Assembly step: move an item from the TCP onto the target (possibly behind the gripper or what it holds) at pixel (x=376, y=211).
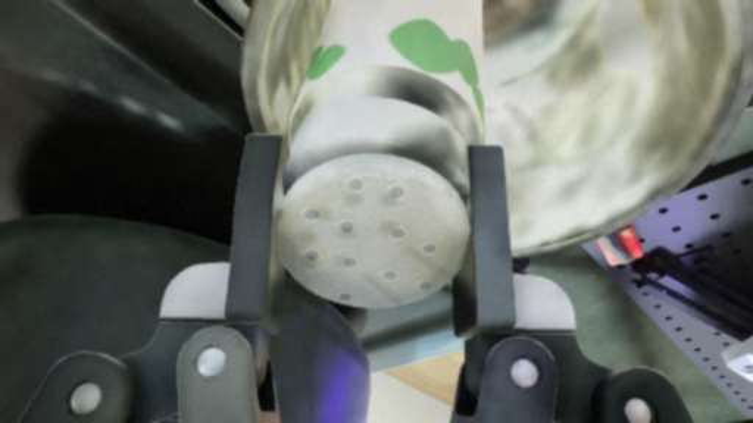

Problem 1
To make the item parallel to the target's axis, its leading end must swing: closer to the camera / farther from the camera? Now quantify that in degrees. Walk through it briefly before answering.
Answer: If it were straight, the item would be seen about 54° from end-on
It's seen about 42° from end-on
Its rear end leans 54 - 42 = 12° closer to the camera, so its leading end points farther from the camera
Final answer: Closer, 12 deg
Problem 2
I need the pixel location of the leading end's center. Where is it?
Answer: (372, 230)
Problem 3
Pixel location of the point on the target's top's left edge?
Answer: (280, 197)
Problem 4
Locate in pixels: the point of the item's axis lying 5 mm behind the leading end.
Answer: (372, 247)
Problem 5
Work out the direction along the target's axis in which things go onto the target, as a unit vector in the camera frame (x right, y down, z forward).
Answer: [0.11, -0.77, 0.63]
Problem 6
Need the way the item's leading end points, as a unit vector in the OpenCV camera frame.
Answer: [0.01, -0.64, 0.77]
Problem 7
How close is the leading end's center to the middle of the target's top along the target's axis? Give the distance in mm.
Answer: 4.9 mm
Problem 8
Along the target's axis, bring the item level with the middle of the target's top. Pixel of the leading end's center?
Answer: (375, 212)
